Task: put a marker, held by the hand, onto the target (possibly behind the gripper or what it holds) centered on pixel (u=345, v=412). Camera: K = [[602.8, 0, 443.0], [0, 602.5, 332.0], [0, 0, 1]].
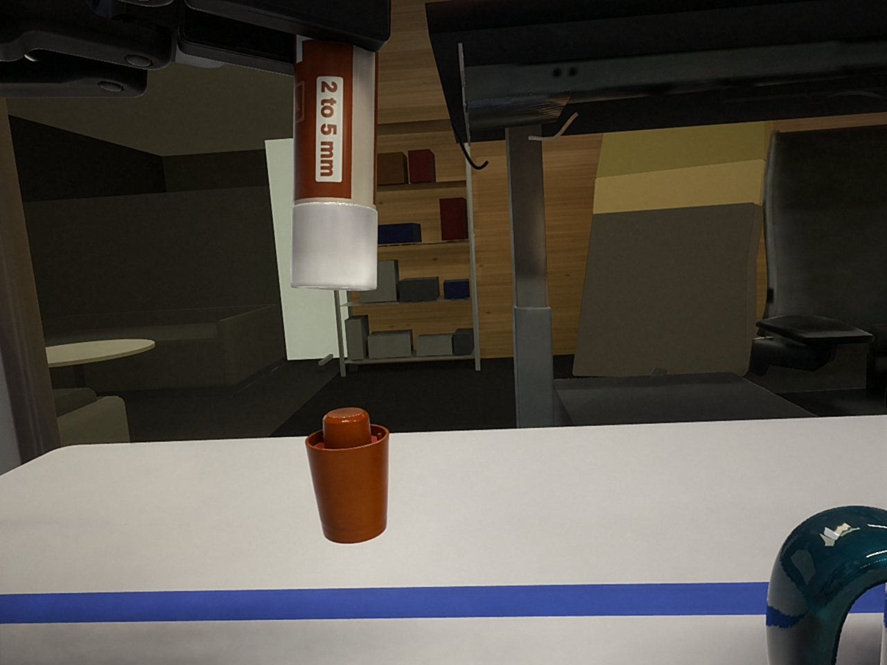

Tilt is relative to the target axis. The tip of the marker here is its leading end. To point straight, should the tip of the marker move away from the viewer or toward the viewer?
away
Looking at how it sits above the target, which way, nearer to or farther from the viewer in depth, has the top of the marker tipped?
Away from the viewer
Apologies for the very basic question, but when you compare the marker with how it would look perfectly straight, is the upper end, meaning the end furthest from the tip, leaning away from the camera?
Yes
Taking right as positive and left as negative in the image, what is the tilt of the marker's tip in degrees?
-5°
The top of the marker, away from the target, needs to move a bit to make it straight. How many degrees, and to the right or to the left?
5° to the left
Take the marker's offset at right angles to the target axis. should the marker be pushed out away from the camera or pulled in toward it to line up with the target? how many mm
pushed out away from the camera, 4.2 mm
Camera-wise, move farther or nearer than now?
Farther
